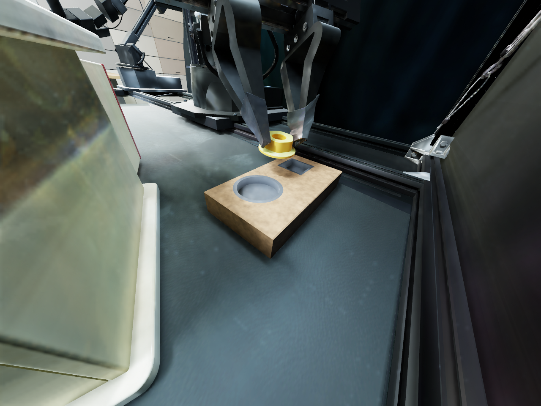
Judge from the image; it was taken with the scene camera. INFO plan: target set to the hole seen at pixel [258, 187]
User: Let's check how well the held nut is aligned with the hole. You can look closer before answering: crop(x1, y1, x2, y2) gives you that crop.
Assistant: crop(210, 120, 320, 230)
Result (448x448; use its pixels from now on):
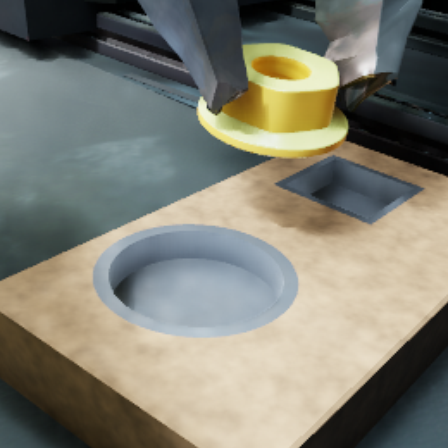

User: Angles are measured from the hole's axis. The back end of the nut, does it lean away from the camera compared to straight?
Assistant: No

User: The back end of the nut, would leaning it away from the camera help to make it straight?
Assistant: Yes

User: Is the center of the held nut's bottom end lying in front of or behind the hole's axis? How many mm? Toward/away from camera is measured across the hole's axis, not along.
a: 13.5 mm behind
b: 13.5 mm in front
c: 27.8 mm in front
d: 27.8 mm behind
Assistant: d

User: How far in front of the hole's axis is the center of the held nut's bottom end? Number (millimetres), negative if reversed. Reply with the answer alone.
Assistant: -27.8

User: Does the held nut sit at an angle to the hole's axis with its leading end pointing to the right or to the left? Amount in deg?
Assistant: 3 degrees left

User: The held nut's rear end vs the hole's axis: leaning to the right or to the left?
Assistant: Right

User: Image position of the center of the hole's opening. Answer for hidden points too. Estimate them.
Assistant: (197, 273)

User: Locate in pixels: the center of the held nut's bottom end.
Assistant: (272, 122)

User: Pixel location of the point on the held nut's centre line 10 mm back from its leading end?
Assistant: (279, 79)

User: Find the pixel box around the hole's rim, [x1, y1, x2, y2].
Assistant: [108, 230, 283, 327]

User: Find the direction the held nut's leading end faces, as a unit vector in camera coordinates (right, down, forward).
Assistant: [-0.13, 0.72, 0.68]

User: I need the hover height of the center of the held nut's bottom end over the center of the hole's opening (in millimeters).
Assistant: 24.9

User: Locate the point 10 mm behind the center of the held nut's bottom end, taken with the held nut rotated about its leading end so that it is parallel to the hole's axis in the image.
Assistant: (277, 77)

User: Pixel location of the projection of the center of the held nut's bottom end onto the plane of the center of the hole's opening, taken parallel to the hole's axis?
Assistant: (261, 219)
